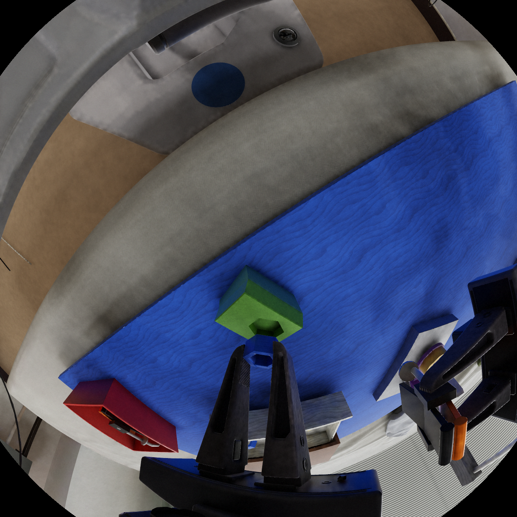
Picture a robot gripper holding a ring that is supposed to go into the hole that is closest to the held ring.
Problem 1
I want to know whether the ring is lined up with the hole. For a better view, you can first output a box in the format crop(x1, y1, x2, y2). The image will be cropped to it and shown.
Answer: crop(220, 280, 320, 380)
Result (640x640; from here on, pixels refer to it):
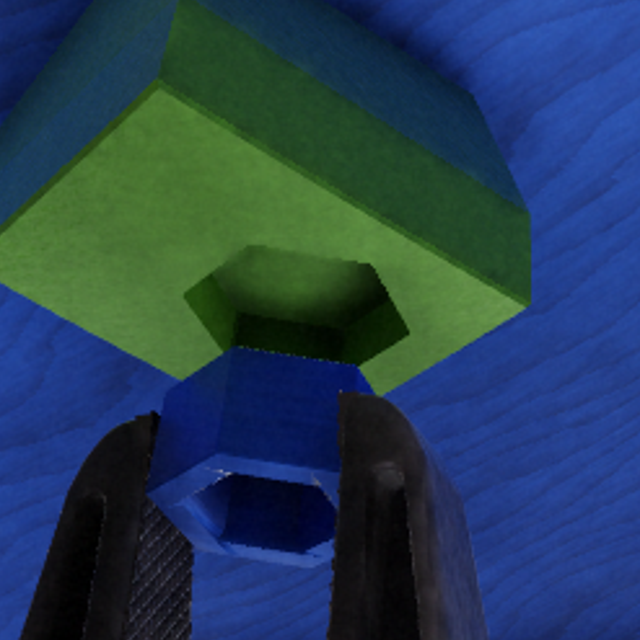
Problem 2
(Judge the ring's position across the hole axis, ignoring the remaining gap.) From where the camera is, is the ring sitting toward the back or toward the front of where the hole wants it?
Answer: front
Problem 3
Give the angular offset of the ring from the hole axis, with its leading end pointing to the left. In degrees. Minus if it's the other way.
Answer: 0
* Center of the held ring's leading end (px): (281, 410)
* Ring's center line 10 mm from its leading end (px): (269, 497)
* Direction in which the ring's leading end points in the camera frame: [0.13, -0.56, 0.82]
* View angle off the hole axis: 53 deg
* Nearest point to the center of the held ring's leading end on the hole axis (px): (278, 444)
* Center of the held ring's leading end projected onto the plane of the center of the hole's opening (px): (300, 278)
